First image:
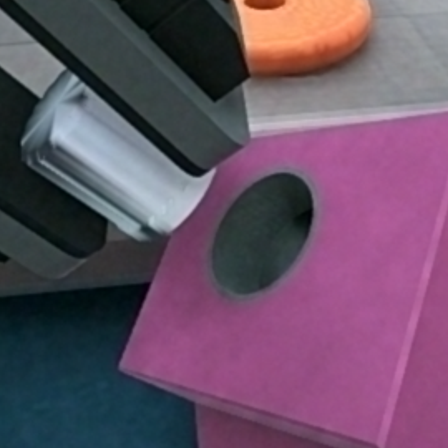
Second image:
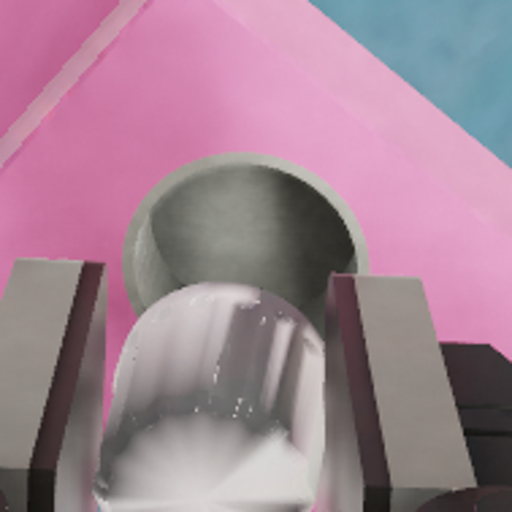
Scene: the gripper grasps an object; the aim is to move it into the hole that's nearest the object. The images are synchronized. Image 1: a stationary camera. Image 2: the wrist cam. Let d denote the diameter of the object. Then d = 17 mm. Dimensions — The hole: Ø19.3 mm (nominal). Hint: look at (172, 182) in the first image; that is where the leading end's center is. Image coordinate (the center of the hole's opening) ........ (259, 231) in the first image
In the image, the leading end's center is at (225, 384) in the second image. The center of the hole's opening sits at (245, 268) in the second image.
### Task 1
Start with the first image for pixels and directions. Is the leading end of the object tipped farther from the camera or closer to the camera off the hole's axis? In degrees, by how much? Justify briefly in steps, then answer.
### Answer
If it were straight, the object would be seen about 60° from end-on
It's seen about 63° from end-on
Its tail end leans 63 - 60 = 3° farther from the camera, so its leading end points closer to the camera
Answer: 3° closer
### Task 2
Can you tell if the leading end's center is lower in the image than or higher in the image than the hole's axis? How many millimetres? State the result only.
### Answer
0.9 mm lower
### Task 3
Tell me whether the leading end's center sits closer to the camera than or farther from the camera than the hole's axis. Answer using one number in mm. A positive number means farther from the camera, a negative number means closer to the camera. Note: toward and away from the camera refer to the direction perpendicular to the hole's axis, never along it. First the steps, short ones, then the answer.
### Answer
The first image: leading end at (172, 182), hole at (259, 231)
The second image: leading end at (225, 384), hole at (245, 268)
Let g be the gap along the axis, d the offset away from the first image's camera, and s the offset downward in the first image
s ≈ 0.9 mm
In the first image it looks 12.8 mm out along the axis: 0.79 g + 0.62 d = 12.8
In the second image it looks 9.0 mm out along the axis: 0.44 g - 0.7 d + 0.56 s = 9.0
Solving: g = 17.2 mm, d = -1.3 mm
Answer: -1.3
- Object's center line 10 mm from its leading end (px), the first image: (111, 140)
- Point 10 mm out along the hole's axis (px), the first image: (210, 199)
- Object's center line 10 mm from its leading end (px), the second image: (213, 445)
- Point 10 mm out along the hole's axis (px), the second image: (235, 322)
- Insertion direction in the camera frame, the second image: [0.09, -0.25, 0.97]
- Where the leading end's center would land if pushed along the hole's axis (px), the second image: (244, 285)
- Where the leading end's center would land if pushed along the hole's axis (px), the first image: (261, 240)
